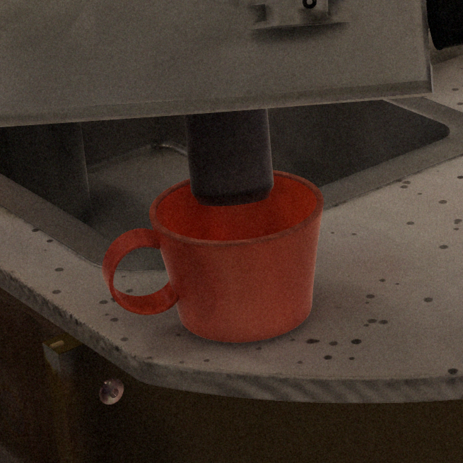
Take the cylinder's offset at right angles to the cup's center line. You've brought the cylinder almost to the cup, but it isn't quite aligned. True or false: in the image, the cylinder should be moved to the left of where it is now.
False

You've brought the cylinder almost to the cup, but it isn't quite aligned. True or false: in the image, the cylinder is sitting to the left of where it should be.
True

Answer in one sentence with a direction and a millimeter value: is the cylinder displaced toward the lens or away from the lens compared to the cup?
It is displaced 4.2 mm toward the lens.

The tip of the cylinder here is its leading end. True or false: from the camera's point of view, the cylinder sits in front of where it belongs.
True

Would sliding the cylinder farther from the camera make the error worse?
No

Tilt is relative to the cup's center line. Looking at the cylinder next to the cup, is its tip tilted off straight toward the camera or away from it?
Its tip is tilted off toward the camera.

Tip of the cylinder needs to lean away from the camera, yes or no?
Yes
